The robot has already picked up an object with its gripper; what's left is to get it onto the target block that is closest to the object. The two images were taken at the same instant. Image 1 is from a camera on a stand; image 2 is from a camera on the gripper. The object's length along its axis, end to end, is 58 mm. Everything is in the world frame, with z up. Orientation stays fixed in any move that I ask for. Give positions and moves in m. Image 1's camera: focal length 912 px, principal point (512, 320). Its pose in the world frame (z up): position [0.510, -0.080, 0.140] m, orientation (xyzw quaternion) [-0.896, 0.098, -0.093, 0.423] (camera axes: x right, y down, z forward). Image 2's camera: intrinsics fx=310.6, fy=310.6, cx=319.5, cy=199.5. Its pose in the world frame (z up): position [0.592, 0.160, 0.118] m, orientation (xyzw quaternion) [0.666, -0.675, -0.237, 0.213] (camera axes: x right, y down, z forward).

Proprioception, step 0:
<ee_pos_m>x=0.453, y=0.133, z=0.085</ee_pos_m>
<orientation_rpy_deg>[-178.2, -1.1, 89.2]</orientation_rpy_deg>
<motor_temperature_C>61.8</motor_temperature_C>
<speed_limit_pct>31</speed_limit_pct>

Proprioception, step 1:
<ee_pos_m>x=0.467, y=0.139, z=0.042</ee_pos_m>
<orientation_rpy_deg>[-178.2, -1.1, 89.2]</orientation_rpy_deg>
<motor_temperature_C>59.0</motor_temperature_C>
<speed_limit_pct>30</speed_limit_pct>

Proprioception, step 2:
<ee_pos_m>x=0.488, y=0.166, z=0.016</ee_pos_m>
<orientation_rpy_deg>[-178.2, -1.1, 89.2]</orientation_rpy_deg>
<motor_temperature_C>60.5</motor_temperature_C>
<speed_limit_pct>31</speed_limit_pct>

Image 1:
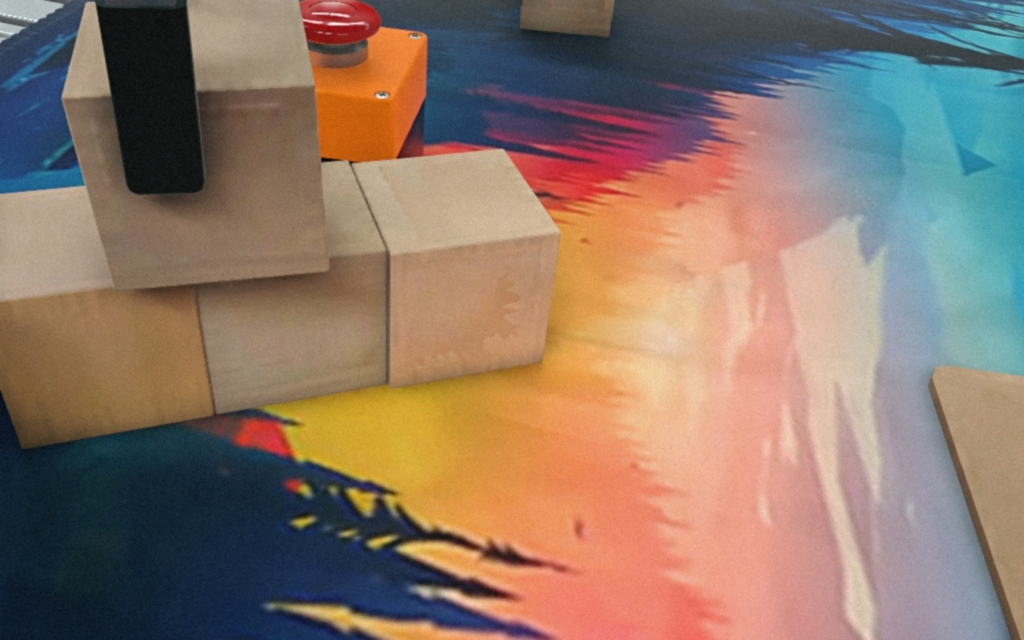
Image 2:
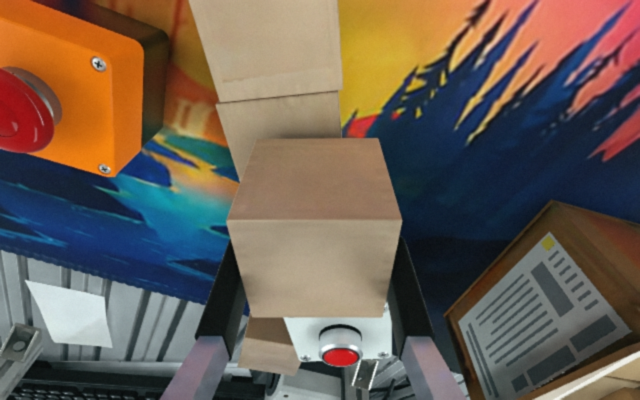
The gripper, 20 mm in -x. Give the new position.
x=0.468, y=0.166, z=0.016

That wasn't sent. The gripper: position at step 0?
x=0.453, y=0.133, z=0.085
